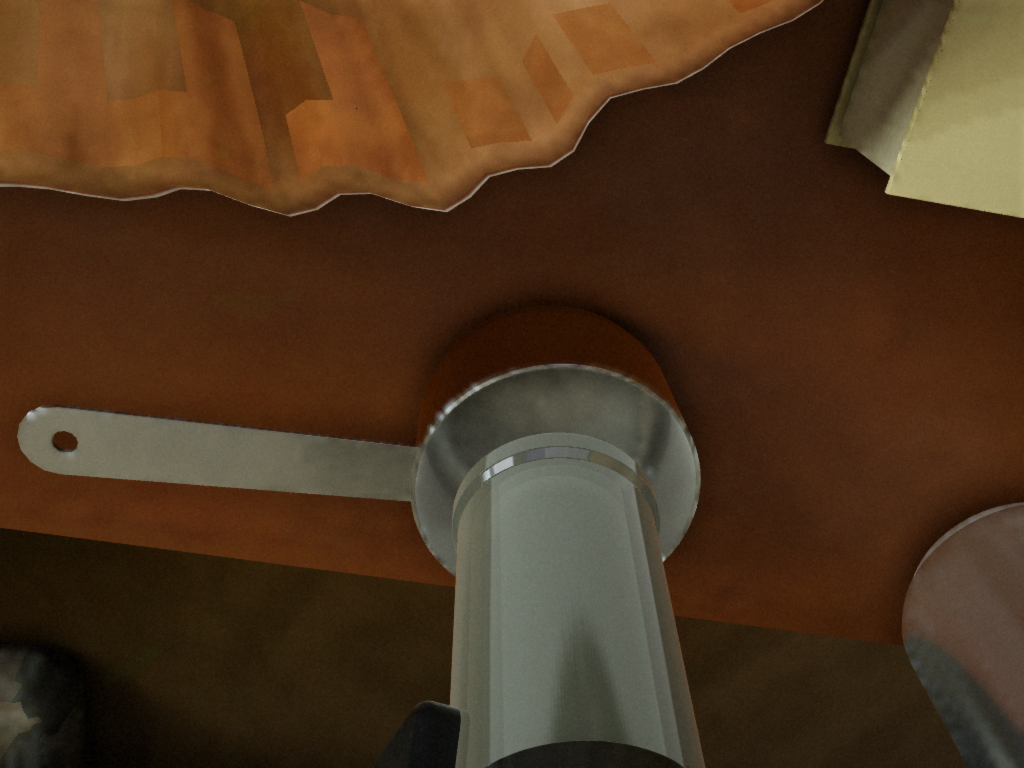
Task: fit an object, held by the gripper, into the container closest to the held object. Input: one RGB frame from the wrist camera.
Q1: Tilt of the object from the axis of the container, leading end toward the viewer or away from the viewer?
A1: Toward
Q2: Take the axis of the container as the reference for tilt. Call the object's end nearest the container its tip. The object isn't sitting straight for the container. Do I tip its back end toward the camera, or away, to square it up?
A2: Toward
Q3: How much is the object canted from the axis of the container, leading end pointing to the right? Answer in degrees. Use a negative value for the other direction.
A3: 2
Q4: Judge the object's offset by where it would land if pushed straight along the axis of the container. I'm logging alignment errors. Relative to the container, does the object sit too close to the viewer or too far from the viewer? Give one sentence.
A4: It sits too close to the viewer.
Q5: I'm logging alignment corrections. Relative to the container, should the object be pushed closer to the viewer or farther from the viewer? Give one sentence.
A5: It should be pushed farther from the viewer.
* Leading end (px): x=554, y=515
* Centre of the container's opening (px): x=555, y=493
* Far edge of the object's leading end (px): x=565, y=589
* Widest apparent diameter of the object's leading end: 204 px
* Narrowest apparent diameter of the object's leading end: 158 px
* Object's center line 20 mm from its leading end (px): x=561, y=603
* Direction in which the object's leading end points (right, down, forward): [-0.01, -0.53, 0.85]
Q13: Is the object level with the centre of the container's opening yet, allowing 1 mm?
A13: No
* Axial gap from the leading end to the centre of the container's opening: 23.0 mm
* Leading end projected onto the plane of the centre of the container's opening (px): x=544, y=441
